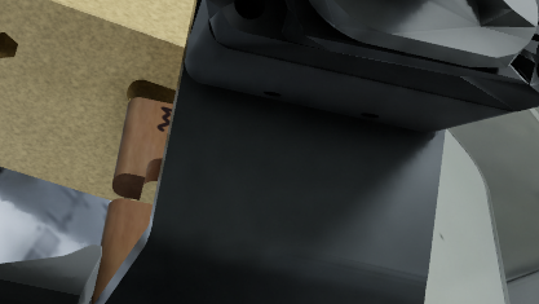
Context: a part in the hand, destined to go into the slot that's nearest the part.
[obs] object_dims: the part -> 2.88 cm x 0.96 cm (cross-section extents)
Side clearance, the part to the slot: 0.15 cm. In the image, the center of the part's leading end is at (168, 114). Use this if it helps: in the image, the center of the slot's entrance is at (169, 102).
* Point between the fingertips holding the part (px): (149, 280)
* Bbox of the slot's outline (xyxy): [126, 79, 212, 123]
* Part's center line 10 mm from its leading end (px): (166, 132)
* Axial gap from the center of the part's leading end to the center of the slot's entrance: 11.4 mm
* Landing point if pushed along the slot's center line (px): (170, 92)

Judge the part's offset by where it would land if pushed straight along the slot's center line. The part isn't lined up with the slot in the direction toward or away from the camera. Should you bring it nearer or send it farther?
Farther

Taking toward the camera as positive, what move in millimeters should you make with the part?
-4.7 mm

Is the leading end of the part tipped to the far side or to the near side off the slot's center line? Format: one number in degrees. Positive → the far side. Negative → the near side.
+7.7

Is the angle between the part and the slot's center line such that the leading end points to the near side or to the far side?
Far side

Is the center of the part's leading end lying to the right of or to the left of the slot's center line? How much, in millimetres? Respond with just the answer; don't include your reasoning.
0.1 mm right

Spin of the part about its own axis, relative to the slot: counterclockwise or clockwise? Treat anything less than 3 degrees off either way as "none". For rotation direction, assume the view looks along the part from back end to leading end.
Counterclockwise

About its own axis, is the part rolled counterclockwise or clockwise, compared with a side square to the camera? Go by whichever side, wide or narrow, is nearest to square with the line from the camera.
Clockwise

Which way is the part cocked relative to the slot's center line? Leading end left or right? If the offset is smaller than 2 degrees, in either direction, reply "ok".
ok
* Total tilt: 7.7 degrees
